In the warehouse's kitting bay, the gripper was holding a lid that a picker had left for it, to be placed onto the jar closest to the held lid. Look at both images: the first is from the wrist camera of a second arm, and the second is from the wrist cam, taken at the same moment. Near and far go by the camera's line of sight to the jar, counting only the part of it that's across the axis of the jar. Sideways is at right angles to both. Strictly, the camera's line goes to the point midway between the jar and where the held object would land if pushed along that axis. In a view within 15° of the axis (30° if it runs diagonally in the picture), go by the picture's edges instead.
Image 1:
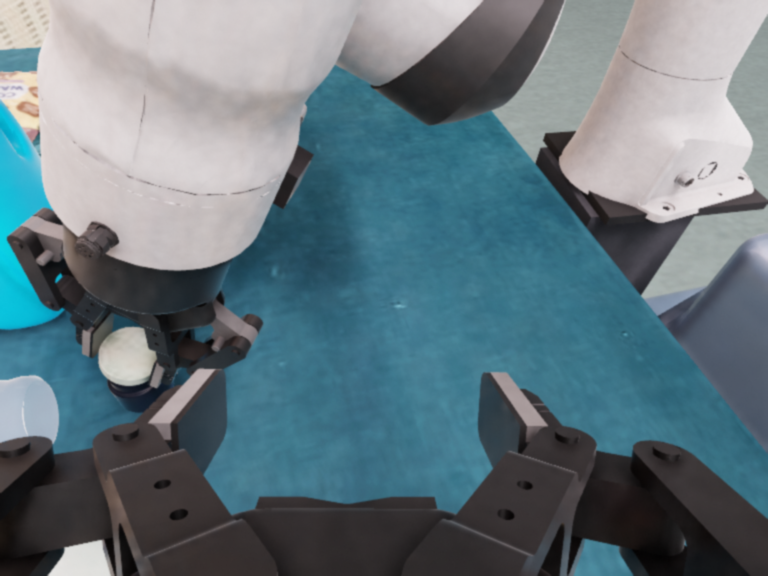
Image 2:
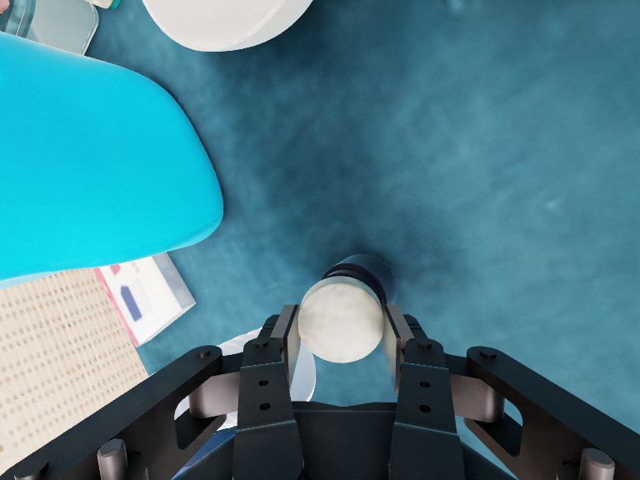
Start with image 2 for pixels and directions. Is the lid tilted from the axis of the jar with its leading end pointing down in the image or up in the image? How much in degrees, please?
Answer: 19° up
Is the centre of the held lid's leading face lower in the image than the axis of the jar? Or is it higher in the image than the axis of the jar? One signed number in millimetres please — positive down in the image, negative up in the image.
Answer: 2.3
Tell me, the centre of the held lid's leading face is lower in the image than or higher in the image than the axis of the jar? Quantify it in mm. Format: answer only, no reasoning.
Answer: 2.3 mm lower
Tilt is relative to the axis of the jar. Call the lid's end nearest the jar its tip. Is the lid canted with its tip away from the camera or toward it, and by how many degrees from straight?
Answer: Tip away from the camera, 16°
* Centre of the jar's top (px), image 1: [132, 365]
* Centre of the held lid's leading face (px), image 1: [131, 358]
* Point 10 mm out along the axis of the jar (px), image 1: [127, 357]
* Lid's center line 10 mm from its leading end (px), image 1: [132, 352]
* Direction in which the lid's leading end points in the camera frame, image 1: [-0.44, 0.50, 0.74]
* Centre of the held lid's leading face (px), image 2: [340, 314]
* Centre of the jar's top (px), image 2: [342, 306]
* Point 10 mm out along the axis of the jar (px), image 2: [334, 313]
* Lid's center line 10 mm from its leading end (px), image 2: [340, 324]
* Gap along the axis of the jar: 9.8 mm
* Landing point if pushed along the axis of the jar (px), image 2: [348, 307]
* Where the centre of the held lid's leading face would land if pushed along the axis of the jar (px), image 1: [136, 366]
